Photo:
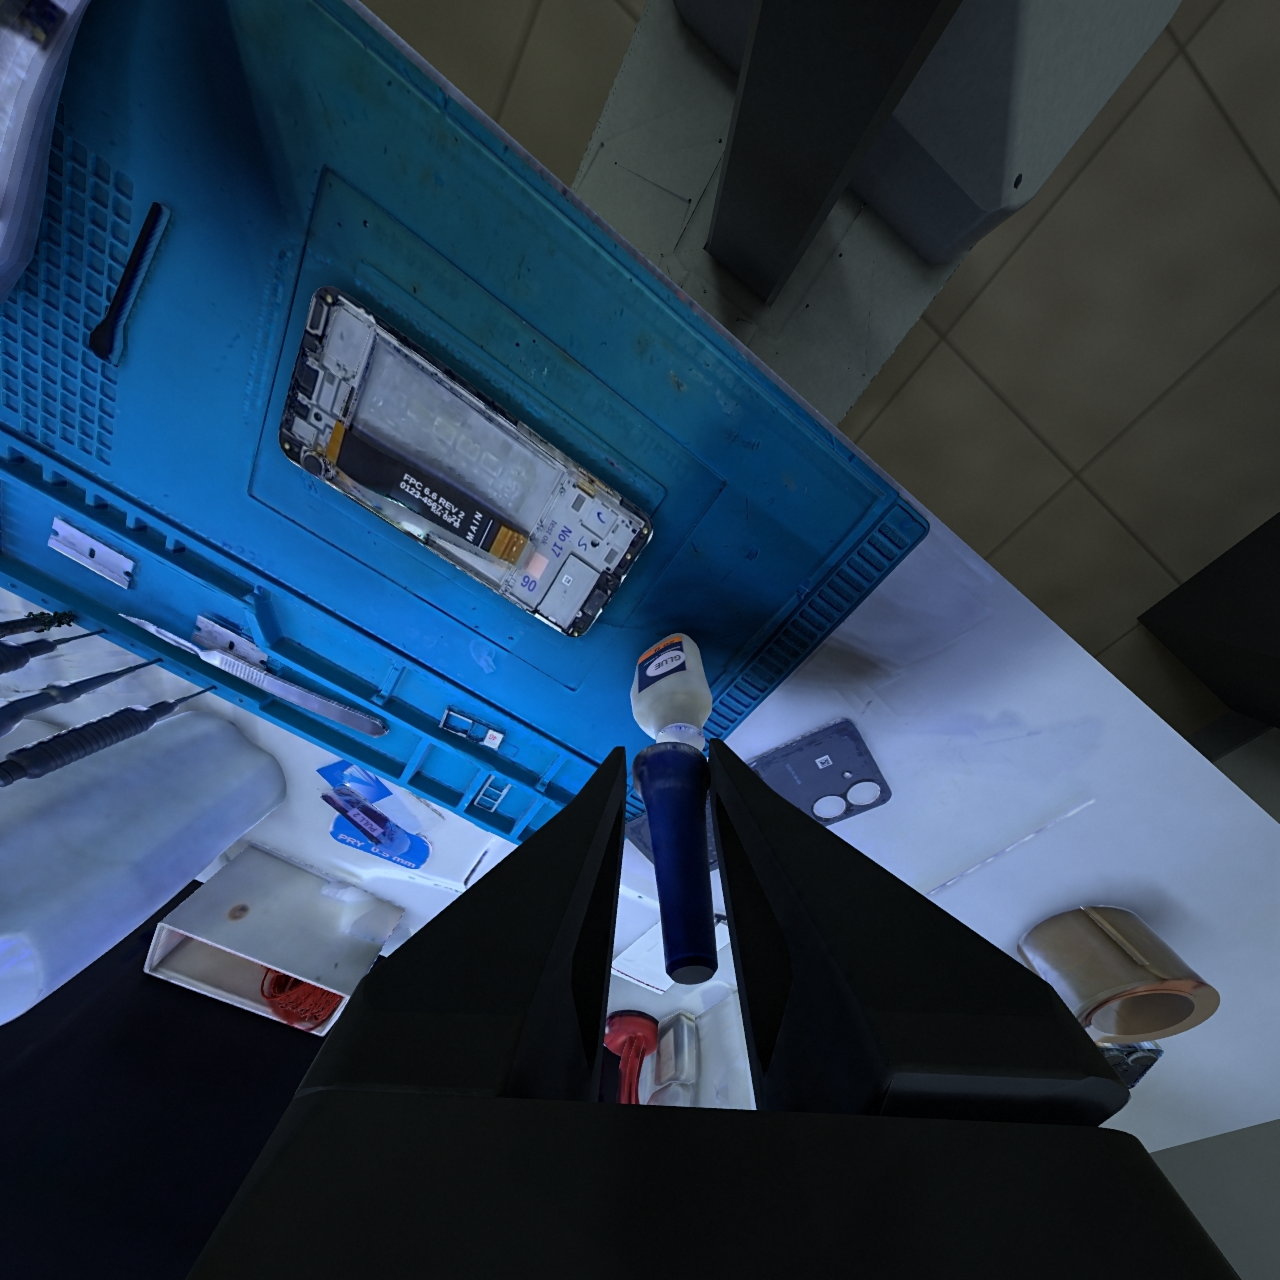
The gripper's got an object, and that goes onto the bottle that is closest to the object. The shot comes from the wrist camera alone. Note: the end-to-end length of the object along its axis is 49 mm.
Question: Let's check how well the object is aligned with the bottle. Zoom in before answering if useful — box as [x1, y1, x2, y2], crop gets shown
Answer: [460, 520, 910, 970]
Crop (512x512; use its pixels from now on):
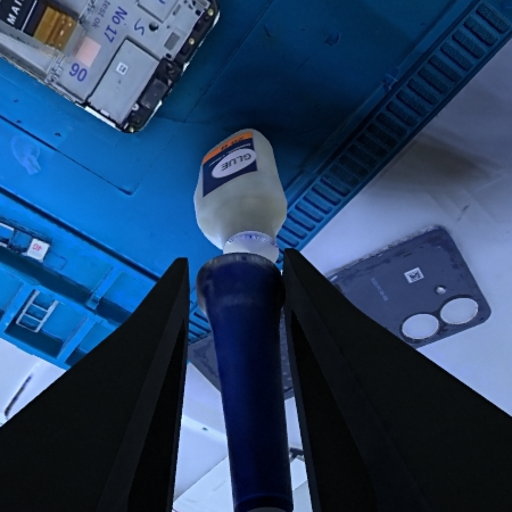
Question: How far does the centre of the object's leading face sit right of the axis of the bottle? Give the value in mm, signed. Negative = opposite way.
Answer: -3.9
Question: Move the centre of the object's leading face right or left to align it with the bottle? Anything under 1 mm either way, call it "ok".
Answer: Right
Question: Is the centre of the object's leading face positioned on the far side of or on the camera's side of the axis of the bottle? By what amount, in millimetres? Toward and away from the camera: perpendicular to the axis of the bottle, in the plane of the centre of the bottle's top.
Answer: Camera's side, 10.0 mm
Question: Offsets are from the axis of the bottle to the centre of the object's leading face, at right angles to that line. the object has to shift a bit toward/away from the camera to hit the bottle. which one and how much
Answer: away, 10.0 mm
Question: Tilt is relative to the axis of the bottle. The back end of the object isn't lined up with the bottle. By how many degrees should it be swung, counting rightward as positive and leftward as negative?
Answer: -3°
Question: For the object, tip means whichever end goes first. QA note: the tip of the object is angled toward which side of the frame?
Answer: Left
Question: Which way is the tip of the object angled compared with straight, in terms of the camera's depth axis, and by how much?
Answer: Toward the camera, 6°
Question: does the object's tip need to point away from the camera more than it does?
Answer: yes
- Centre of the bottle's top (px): [250, 253]
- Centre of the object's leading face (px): [238, 281]
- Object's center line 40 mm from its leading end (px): [259, 456]
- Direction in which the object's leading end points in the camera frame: [-0.02, -0.48, 0.88]
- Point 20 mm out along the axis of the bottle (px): [254, 299]
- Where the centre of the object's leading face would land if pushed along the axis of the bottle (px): [236, 227]
